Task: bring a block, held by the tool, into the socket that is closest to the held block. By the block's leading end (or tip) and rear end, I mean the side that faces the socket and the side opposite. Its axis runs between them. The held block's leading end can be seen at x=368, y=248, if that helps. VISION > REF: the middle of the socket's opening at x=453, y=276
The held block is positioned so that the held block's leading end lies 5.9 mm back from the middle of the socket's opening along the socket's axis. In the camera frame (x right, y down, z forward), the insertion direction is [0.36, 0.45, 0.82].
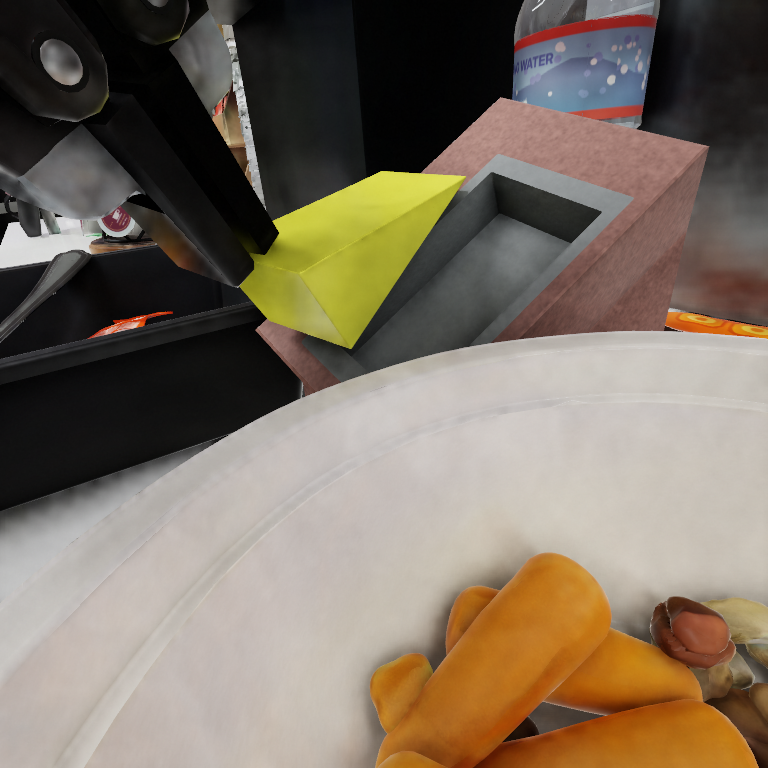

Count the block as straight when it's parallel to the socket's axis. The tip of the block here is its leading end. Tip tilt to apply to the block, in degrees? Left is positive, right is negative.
-2°

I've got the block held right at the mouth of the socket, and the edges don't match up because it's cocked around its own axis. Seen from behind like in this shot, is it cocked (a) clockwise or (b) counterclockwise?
b

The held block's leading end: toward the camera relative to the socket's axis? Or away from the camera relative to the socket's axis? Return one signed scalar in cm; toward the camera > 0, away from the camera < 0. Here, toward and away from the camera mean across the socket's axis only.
-1.76

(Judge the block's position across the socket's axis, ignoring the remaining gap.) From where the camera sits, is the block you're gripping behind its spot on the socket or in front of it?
Behind

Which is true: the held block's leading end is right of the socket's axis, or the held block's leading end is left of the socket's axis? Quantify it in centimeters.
Left, 1.73 cm

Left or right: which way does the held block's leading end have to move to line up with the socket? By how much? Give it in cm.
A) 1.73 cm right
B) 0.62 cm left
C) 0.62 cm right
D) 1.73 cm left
A

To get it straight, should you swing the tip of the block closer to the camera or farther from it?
farther

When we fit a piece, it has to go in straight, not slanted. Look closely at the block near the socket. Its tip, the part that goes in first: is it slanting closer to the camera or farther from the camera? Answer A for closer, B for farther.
A

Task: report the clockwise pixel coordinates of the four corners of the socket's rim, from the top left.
x=324, y=332, x=491, y=170, x=602, y=211, x=406, y=407

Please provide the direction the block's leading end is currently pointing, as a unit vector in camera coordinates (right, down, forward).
[0.33, 0.50, 0.80]

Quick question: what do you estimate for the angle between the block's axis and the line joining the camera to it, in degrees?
52 deg

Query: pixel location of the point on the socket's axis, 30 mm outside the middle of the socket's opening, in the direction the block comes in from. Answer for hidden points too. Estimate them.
x=419, y=180

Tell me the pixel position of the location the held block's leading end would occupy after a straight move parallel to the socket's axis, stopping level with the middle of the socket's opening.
x=376, y=263

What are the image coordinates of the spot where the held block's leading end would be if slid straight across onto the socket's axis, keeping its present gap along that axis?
x=448, y=260

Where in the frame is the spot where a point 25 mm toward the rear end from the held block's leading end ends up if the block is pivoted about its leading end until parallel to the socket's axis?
x=326, y=172
